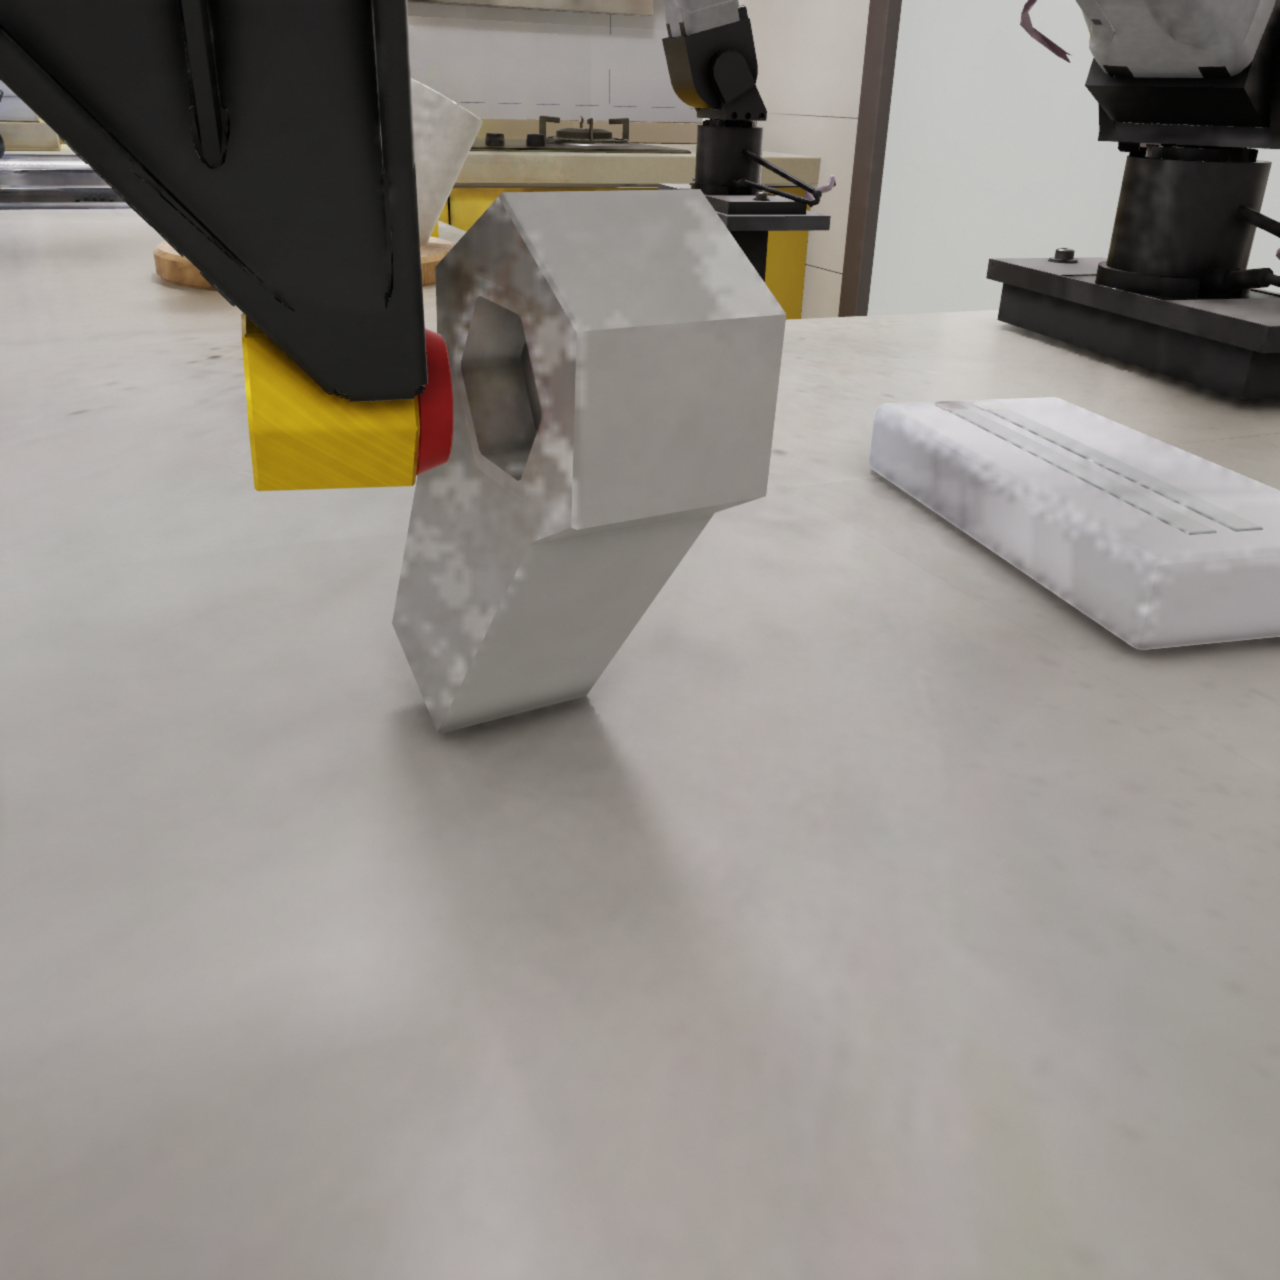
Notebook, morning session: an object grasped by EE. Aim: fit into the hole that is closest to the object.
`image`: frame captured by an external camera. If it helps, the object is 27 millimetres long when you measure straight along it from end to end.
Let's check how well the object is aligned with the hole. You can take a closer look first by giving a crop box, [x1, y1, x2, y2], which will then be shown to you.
[120, 160, 650, 690]
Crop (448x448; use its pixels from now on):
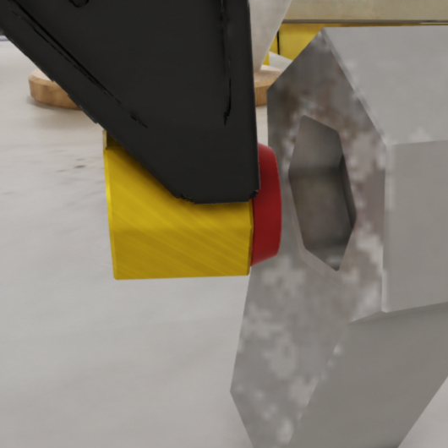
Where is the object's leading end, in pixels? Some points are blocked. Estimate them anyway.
[273, 202]
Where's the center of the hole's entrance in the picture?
[320, 193]
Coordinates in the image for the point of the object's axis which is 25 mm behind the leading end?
[120, 204]
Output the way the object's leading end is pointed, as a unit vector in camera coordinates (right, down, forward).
[0.95, -0.07, 0.29]
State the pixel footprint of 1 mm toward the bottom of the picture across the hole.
6.0
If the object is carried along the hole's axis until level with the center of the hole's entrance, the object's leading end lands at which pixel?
[310, 198]
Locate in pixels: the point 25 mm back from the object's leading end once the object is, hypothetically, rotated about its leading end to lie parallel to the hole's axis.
[127, 218]
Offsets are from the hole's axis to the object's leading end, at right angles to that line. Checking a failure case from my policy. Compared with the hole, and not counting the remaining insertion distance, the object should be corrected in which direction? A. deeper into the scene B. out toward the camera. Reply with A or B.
B
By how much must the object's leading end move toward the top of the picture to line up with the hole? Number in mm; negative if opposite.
0.6
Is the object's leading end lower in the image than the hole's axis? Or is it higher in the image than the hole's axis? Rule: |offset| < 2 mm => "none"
none
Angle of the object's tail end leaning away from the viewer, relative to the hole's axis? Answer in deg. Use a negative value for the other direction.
13
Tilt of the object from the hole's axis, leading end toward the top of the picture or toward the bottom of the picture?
Down
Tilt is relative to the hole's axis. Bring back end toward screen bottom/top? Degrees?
Toward screen bottom, 5°
